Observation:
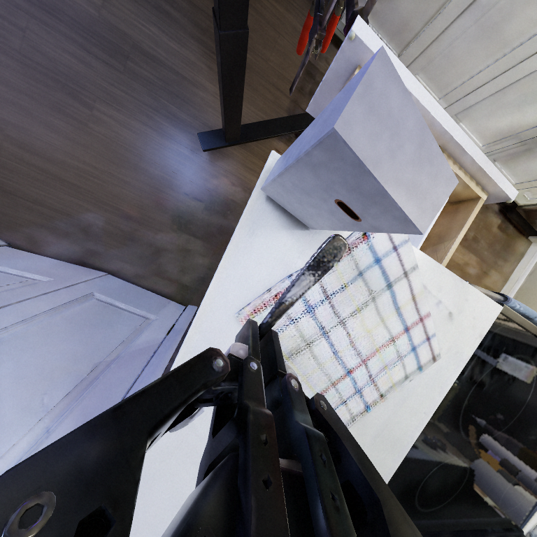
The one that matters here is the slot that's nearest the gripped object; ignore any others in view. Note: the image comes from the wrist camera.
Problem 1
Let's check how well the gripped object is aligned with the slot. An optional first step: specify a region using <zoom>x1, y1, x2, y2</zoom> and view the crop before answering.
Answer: <zoom>240, 150, 440, 350</zoom>
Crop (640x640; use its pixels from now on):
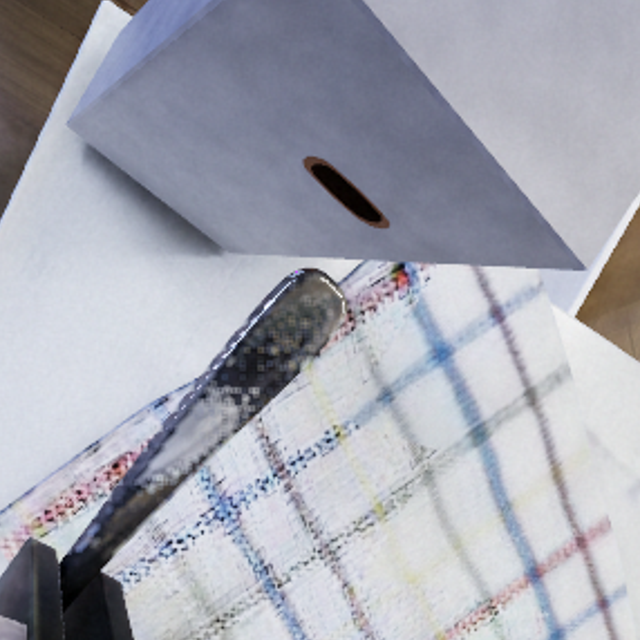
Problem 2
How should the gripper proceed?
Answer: Swing the gripped object's back end 9.6° right and 4.0° towards the camera, pivoting on its leading end. Move the gripped object 7.3 mm left. Then slide it straight in.
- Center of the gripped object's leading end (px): (333, 280)
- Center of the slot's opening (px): (346, 194)
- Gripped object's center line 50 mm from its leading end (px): (178, 453)
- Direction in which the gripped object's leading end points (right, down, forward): [0.63, -0.76, -0.18]
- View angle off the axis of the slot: 65.3°
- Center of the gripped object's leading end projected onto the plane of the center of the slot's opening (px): (378, 210)
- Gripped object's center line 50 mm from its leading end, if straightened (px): (207, 478)
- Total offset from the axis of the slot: 7.3 mm
